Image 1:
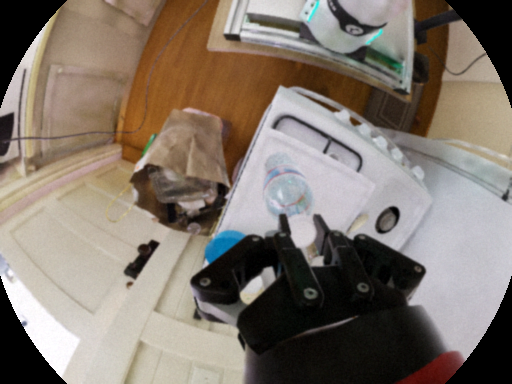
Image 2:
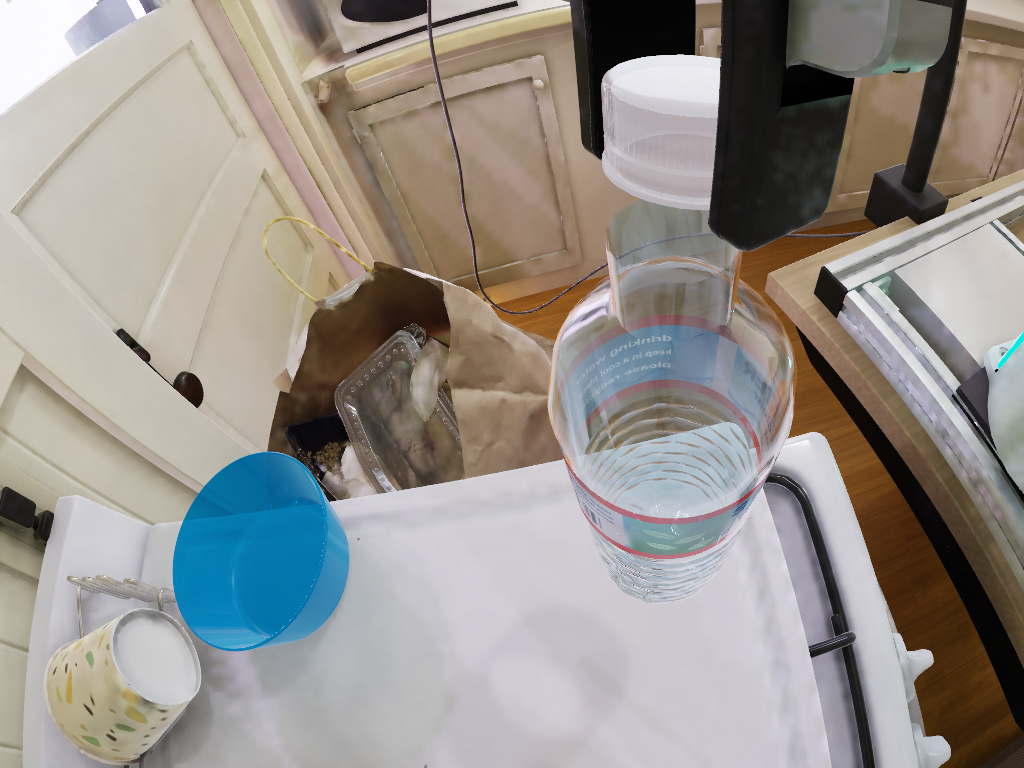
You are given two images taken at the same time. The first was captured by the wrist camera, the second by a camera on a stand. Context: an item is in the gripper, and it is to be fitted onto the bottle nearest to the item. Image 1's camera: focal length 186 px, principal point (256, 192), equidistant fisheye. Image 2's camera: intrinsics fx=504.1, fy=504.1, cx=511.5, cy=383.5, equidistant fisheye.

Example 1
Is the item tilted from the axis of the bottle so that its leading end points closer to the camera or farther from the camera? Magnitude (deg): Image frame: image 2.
Closer, 5°
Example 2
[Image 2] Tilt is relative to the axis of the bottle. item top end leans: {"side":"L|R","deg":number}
{"side":"R","deg":3}
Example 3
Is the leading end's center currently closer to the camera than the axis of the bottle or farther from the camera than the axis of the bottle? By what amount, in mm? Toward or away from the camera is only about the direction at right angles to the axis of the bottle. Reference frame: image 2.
Farther, 1.8 mm
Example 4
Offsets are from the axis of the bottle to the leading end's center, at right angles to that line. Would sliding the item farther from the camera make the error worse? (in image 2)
Yes
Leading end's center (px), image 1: (299, 227)
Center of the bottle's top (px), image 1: (295, 222)
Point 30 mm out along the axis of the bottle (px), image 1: (300, 241)
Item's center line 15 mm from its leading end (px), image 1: (301, 235)
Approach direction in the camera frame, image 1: [0.03, -0.40, 0.92]
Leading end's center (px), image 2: (690, 163)
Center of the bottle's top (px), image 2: (673, 234)
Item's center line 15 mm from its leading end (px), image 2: (692, 75)
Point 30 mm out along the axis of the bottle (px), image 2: (665, 73)
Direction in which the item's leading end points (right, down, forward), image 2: [0.16, 0.61, 0.77]
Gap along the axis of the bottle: 13.5 mm
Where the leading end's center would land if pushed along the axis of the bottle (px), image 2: (690, 228)
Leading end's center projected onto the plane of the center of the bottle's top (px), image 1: (296, 219)
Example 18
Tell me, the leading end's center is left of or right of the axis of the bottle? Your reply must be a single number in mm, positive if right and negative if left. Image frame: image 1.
1.8
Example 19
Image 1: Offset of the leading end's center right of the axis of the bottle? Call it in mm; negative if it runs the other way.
1.8
